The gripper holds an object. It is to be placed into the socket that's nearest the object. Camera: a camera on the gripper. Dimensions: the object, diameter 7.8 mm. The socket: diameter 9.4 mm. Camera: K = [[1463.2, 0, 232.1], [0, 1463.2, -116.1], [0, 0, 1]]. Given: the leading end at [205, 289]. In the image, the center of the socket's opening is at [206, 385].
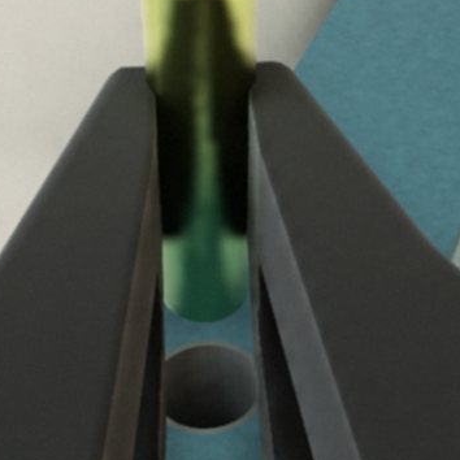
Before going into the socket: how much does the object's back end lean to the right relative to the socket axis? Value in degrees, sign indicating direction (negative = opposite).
1
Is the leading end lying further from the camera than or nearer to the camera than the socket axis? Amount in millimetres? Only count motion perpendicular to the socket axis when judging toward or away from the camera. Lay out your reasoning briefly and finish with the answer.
Leading end at [205, 289], socket at [206, 385]
Gap along the axis ≈ 11.8 mm
Pushed straight in, it lands at [211, 389]
Its miss has a component of 3.6 px nearer to the camera
Scale that way ≈ 8.88 px/mm
Offset = 3.6 / 8.88 = 0.4 mm
So: 0.4 mm nearer
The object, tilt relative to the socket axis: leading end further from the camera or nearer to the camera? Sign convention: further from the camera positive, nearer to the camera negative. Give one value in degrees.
15
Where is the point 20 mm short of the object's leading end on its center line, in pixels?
[202, 145]
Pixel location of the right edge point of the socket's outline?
[259, 381]
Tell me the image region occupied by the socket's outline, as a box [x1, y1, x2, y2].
[153, 345, 259, 428]
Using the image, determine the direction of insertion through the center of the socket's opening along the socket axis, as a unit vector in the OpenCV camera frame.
[0.03, 0.88, 0.48]
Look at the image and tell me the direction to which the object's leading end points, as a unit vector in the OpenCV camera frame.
[0.00, 0.73, 0.69]
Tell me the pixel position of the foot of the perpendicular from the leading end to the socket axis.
[200, 285]
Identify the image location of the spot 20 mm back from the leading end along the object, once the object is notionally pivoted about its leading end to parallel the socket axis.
[194, 96]
